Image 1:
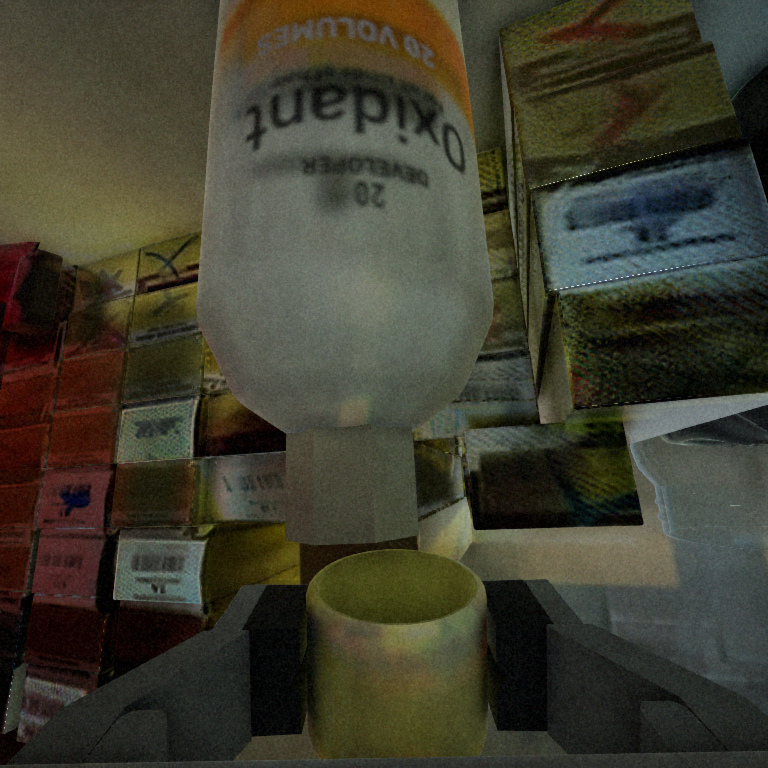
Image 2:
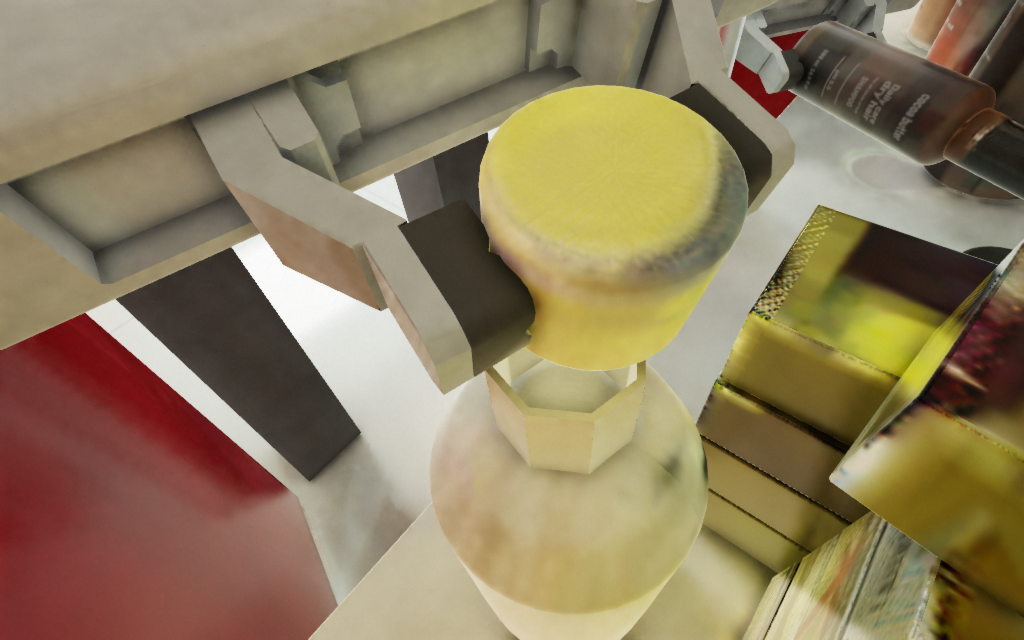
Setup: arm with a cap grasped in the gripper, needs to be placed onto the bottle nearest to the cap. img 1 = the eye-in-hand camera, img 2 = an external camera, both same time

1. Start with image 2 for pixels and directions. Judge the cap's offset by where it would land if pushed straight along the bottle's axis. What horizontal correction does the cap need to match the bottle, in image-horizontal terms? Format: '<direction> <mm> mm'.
left 3.2 mm
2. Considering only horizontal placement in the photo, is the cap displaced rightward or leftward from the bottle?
It's displaced rightward.
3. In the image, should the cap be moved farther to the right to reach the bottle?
No
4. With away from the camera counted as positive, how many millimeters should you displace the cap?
-8.5 mm
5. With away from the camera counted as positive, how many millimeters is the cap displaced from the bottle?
8.5 mm
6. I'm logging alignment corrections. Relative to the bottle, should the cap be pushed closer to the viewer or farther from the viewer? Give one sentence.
It should be pushed closer to the viewer.
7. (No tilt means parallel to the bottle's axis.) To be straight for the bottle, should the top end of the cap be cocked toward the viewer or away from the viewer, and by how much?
Away from the viewer, 10°
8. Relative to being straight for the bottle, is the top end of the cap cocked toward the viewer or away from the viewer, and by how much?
Toward the viewer, 10°
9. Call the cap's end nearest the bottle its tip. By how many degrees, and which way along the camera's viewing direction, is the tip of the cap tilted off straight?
10° away from the camera
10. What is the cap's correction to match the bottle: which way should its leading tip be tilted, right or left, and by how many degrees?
Right, 6 degrees
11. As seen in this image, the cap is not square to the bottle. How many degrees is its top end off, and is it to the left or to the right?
6 degrees, to the right
